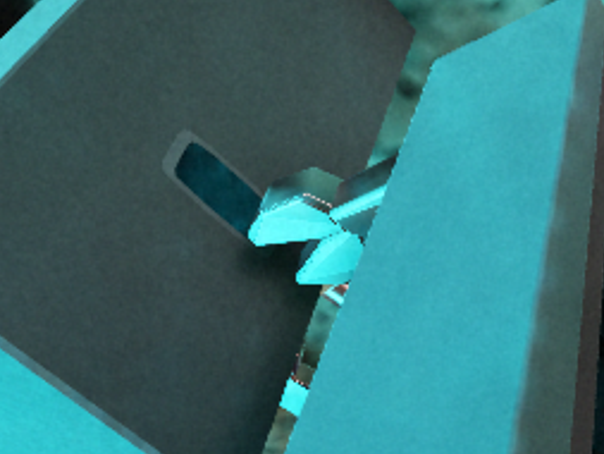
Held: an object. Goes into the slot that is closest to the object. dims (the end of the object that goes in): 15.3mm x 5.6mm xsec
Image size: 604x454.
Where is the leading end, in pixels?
(279, 247)
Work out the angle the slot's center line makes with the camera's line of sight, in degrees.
44 deg
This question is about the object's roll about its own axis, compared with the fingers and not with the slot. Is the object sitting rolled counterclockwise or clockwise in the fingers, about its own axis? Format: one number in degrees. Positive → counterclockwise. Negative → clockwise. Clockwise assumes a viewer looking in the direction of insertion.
-1
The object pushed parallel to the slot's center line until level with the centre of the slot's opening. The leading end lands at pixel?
(229, 271)
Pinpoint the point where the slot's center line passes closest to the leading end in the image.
(274, 168)
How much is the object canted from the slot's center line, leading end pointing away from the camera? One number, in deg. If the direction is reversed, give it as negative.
0
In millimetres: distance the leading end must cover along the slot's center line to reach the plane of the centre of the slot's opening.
9.1 mm
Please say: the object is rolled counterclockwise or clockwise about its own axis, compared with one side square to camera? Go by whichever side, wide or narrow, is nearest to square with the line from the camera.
Counterclockwise
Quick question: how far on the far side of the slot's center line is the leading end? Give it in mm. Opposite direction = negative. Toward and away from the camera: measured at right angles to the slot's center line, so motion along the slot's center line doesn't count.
-4.3
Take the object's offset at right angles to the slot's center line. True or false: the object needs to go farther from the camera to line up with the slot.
True
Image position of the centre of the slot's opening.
(226, 193)
